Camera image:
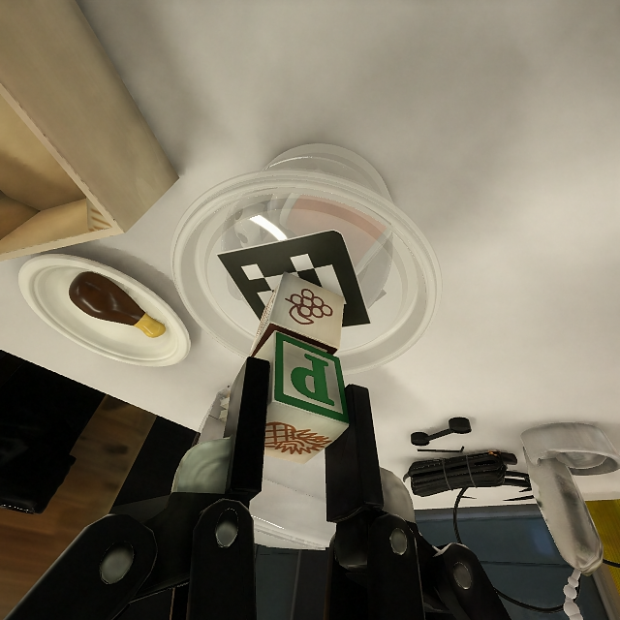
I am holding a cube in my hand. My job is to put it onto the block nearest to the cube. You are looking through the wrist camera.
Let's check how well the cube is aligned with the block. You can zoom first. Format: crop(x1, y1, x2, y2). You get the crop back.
crop(200, 280, 380, 460)
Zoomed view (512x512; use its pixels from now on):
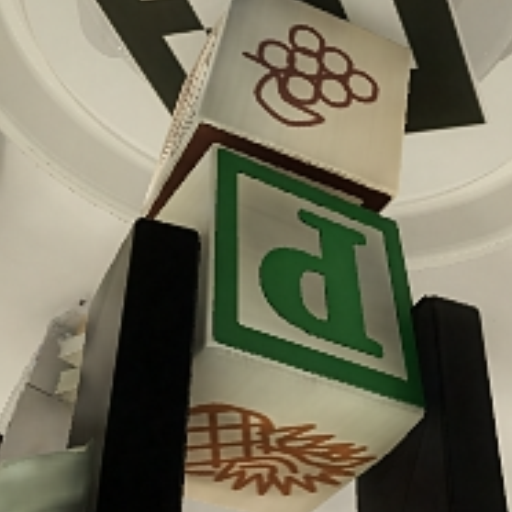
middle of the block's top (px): (260, 212)
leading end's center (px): (253, 246)
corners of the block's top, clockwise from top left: (196, 116), (401, 197), (311, 289), (134, 225)
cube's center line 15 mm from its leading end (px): (255, 338)
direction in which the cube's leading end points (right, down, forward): [-0.07, -0.63, 0.77]
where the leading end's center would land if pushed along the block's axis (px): (260, 213)

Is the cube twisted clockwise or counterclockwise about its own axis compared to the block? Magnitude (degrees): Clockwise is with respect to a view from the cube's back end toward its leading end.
9 deg clockwise

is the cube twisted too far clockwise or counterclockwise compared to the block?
clockwise

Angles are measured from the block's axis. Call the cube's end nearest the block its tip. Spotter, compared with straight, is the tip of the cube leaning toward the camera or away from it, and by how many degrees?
Away from the camera, 10°

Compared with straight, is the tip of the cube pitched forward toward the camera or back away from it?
The tip is pitched back away from the camera.

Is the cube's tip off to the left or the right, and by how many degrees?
The left, 10°

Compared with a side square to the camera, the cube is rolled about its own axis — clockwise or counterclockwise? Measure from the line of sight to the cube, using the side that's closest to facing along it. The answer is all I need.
clockwise

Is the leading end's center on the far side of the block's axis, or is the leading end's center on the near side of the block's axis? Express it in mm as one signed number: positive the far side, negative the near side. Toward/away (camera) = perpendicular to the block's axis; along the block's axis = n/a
0

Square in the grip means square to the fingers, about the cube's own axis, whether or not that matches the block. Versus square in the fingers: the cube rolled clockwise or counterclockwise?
clockwise
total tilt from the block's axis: 14 deg
